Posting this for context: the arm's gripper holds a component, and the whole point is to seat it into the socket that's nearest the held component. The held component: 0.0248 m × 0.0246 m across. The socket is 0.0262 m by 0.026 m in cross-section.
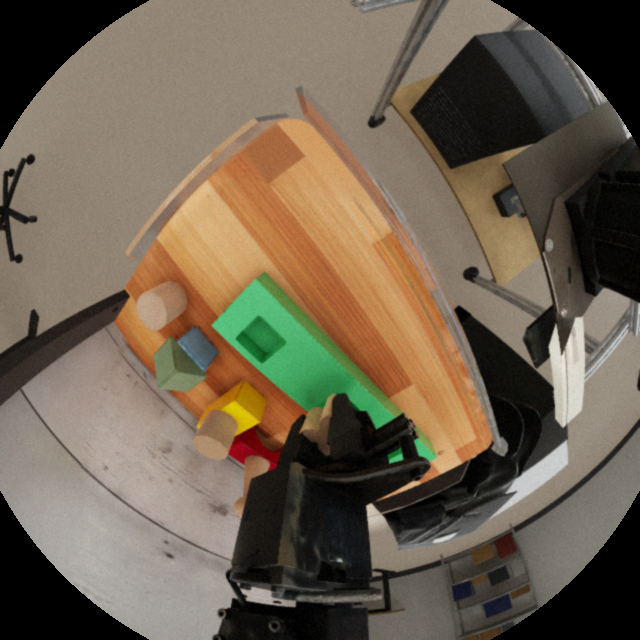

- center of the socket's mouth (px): (336, 409)
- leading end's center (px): (332, 414)
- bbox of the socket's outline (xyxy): [312, 390, 360, 425]
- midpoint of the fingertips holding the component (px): (329, 414)
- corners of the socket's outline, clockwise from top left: (312, 408), (339, 390), (360, 410), (334, 425)
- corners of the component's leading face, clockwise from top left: (307, 410), (334, 392), (359, 417), (331, 434)
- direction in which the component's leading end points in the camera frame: [0.19, -0.21, 0.96]
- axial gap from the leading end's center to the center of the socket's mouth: 21 mm
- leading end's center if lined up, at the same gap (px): (337, 429)
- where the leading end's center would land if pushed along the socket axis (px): (332, 394)
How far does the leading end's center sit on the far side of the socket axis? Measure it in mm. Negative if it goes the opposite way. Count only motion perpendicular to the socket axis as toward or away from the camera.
-15
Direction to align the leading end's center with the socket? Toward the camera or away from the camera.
away
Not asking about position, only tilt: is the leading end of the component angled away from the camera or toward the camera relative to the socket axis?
away
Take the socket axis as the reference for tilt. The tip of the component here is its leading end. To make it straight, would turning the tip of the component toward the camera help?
Yes
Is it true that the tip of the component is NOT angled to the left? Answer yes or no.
yes
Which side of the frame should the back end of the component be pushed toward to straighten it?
Right
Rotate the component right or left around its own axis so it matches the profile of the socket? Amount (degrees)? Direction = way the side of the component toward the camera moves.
1.6° right
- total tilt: 13.3°
